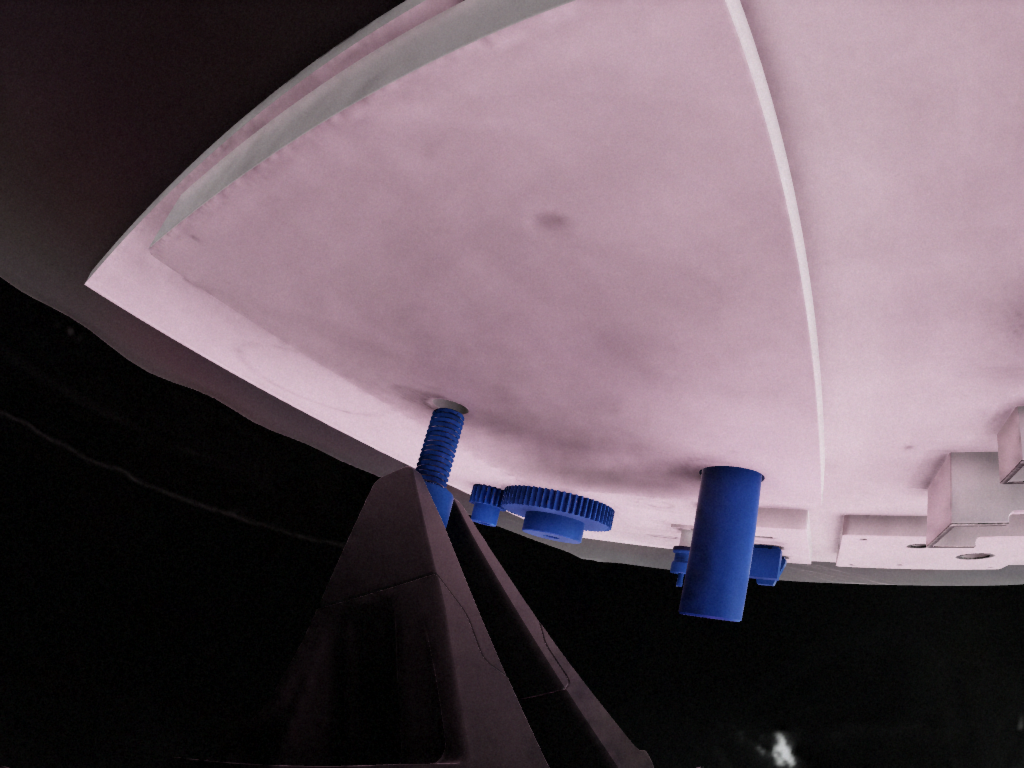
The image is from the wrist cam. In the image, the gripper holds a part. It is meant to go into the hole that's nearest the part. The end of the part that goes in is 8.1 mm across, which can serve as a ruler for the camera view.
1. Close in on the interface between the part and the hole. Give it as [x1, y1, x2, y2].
[380, 360, 530, 510]
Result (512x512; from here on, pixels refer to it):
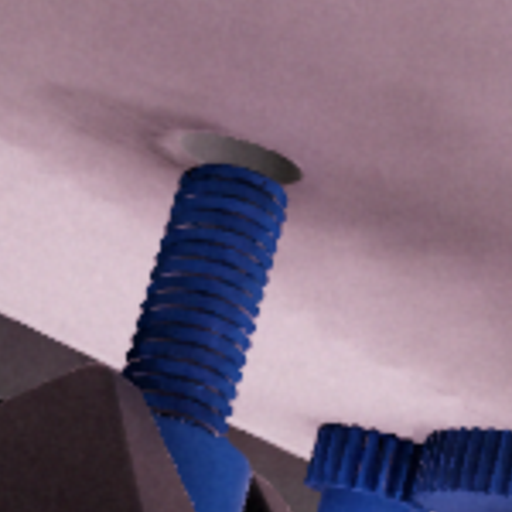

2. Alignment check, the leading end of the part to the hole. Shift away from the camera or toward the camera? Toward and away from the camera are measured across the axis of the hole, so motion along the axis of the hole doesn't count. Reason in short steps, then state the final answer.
Leading end at (234, 190), hole at (239, 160)
Gap along the axis ≈ 1.5 mm
Pushed straight in, it lands at (240, 171)
Its miss has a component of 10.5 px away from the camera
Scale that way ≈ 4.0 px/mm
Offset = 10.5 / 4.0 = 2.6 mm
Final answer: toward

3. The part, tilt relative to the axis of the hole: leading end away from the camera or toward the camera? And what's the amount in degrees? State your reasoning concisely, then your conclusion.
If it were straight, the part would be seen about 74° from end-on
It's seen about 63° from end-on
Its rear end leans 74 - 63 = 11° toward the camera, so its leading end points away from the camera
Final answer: 11 degrees away
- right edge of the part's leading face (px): (289, 207)
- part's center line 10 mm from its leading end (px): (199, 313)
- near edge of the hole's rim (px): (245, 142)
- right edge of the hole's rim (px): (300, 178)
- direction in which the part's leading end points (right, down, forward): [0.19, -0.83, 0.53]
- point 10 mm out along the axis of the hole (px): (201, 292)
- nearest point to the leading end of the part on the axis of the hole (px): (233, 180)
